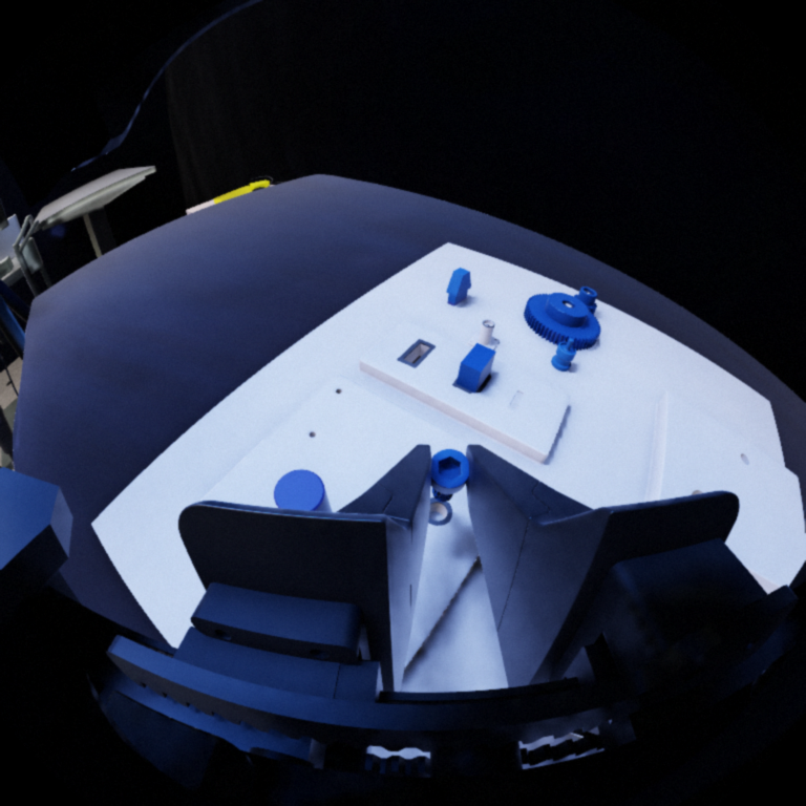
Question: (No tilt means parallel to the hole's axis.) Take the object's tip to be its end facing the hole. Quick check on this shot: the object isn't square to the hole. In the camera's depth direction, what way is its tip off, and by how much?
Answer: Away from the camera, 13°
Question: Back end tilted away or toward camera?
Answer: toward
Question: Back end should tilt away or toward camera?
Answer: away
